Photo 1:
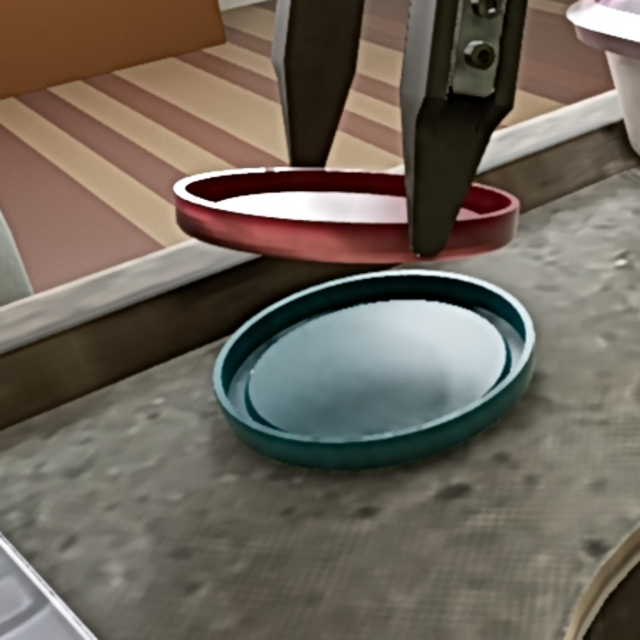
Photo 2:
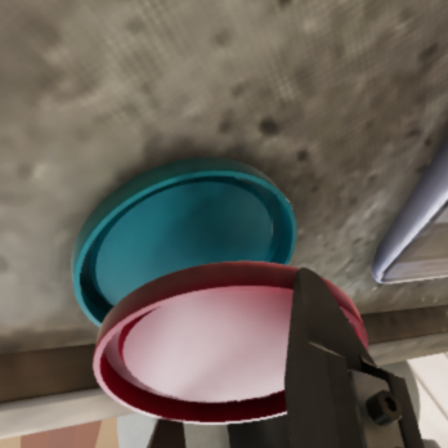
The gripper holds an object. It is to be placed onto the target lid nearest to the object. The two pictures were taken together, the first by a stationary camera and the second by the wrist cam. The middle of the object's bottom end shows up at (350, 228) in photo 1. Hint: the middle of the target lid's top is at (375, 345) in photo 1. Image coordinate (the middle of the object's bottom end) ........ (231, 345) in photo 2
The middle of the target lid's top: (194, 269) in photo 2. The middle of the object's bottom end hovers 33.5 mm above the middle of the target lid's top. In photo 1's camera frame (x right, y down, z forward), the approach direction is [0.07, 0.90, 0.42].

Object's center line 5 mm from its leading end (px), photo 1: (351, 207)
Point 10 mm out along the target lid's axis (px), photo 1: (370, 311)
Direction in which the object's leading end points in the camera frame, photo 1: [-0.07, 0.98, 0.16]
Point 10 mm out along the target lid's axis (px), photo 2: (203, 289)
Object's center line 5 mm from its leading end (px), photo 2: (232, 359)
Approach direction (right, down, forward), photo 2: [-0.39, -0.71, 0.58]
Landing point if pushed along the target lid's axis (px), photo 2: (196, 271)
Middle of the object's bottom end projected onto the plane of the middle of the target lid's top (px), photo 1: (369, 345)
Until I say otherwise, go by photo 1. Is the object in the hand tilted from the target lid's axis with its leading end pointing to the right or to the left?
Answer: Left
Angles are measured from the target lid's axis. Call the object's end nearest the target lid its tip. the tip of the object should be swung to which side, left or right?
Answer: right
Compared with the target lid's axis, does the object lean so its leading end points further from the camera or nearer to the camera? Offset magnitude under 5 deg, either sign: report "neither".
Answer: Nearer
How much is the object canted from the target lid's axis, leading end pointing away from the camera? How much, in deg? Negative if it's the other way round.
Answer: -14
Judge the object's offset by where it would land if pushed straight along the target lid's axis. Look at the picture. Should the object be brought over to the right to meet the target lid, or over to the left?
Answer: right
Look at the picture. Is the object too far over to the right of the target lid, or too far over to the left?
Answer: left
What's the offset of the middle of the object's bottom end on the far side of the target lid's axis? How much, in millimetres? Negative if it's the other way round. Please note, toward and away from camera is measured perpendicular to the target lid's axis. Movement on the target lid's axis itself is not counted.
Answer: 0.4
